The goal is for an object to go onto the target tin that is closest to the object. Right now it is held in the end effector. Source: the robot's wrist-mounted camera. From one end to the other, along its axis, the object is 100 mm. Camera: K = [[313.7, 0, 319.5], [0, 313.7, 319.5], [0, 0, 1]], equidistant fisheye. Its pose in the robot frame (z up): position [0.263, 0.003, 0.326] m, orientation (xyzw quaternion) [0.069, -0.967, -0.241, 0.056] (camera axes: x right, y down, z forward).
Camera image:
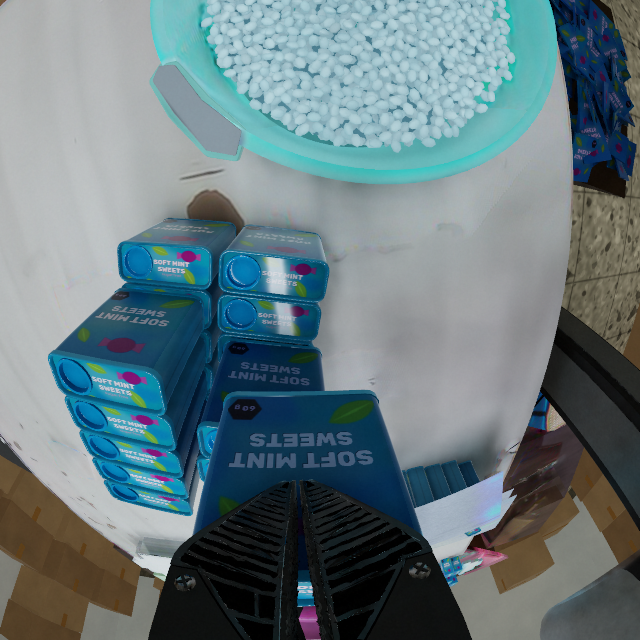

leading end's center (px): [301, 416]
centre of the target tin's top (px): [268, 319]
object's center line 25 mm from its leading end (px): [302, 449]
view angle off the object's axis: 42 deg
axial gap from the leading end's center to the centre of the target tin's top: 100 mm
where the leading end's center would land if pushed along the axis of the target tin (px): [298, 327]
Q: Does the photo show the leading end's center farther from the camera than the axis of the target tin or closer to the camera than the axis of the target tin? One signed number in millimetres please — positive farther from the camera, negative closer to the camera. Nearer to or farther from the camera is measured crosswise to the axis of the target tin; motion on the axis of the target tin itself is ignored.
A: 6
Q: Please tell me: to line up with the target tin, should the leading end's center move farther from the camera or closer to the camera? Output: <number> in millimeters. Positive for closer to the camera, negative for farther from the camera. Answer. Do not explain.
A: 6
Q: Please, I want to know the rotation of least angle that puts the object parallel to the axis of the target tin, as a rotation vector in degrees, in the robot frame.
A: [-4, -1, 0]
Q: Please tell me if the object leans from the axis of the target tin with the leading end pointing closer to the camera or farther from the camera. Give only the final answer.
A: farther
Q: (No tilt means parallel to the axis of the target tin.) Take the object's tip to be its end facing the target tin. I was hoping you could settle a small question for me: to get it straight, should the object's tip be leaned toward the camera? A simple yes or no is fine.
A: Yes
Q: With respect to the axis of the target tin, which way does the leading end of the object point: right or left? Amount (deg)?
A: 1 deg right
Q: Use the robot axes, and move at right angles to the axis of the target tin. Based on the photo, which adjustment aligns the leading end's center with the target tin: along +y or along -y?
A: -y
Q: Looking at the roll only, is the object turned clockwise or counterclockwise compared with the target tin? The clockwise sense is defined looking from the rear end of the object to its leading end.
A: counterclockwise
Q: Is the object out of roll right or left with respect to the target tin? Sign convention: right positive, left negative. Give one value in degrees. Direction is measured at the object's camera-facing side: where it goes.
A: -8
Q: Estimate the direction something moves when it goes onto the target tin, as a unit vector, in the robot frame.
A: [0.00, 0.00, -1.00]
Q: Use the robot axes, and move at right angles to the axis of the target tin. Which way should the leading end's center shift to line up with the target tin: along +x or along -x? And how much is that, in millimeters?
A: 25 mm +x
